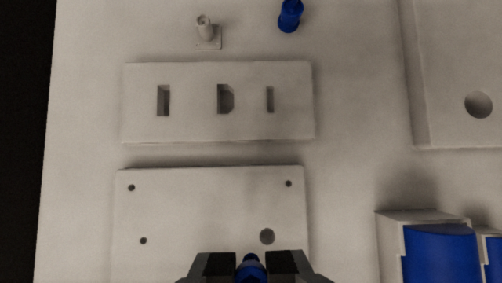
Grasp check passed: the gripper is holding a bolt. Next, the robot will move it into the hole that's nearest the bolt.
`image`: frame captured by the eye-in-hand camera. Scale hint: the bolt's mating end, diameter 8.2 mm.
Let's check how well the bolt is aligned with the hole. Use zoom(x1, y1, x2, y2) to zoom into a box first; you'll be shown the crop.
zoom(190, 183, 290, 283)
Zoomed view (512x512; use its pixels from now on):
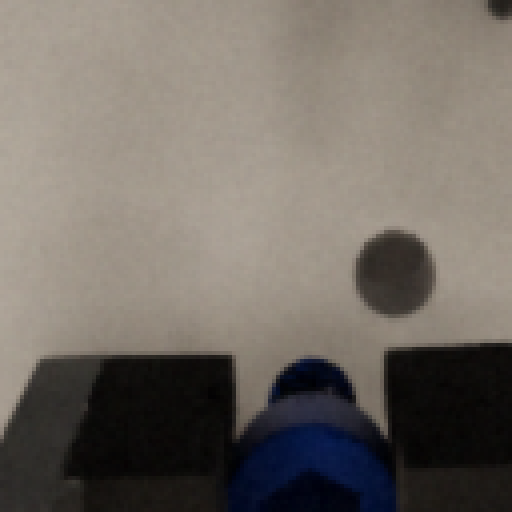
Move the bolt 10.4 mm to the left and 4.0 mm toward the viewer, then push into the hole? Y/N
No. That move goes the wrong way. Tilt the bolt's back end 9 degrees away from the viewer, pivoting on its leading end. Move the bolt 10.4 mm to the right and 4.0 mm toward the viewer. Then push it straight in.
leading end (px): [312, 405]
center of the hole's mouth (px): [395, 273]
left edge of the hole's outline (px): [355, 280]
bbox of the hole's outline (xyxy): [355, 231, 435, 315]
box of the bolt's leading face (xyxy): [267, 355, 356, 456]
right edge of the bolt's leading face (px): [356, 397]
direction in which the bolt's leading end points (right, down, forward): [0.00, 0.27, 0.96]
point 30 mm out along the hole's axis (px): [432, 405]
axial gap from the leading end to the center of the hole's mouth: 17.6 mm
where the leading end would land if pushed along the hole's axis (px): [308, 327]
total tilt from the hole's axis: 9 degrees
